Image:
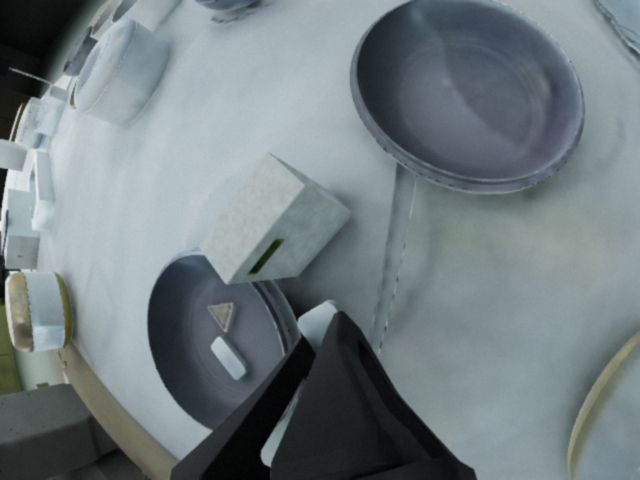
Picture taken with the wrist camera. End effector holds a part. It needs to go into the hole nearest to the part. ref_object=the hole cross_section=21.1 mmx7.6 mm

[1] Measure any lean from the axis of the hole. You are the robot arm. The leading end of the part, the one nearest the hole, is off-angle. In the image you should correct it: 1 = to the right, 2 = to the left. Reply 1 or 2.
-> 2
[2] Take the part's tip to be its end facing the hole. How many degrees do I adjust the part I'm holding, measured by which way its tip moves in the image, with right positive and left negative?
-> -11°
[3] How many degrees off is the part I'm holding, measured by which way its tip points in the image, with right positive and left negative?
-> 11°
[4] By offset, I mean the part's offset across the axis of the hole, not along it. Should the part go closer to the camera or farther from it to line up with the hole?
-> Farther
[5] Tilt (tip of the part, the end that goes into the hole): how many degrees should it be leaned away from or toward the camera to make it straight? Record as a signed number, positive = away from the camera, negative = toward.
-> 11°
